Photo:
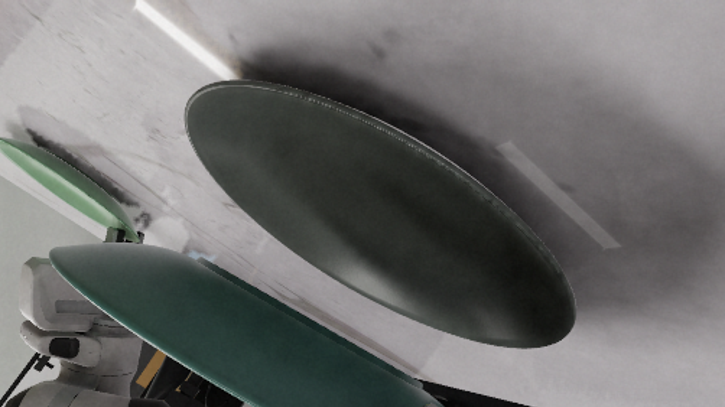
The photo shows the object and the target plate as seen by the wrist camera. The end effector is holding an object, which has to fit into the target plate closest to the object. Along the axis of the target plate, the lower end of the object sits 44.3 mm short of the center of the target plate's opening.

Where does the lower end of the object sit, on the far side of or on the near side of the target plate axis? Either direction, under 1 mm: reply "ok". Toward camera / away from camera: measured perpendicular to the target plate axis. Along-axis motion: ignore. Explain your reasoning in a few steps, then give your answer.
Leading end at (311, 319), target plate at (364, 240)
Gap along the axis ≈ 44.3 mm
Pushed straight in, it lands at (368, 226)
Its miss has a component of 13.0 px to the near side
Scale that way ≈ 0.8 px/mm
Offset = 13.0 / 0.8 = 16.2 mm
Final answer: near side

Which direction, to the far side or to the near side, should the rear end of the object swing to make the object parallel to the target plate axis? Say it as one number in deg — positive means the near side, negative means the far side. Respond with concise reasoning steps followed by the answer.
If it were straight, the object would be seen about 81° from end-on
It's seen about 90° from end-on
Its rear end leans 90 - 81 = 9° to the far side, so its leading end points to the near side
Final answer: +9

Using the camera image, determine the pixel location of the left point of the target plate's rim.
(191, 136)

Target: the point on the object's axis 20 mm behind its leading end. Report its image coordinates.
(285, 366)

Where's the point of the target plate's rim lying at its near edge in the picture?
(418, 153)

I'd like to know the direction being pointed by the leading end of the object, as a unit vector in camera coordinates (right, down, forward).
[0.49, -0.86, 0.12]

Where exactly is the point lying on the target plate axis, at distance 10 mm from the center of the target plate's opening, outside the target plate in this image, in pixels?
(353, 258)

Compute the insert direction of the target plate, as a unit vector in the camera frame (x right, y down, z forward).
[0.50, -0.82, 0.28]

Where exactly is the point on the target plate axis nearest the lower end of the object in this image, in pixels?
(312, 327)

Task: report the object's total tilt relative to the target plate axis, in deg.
9°
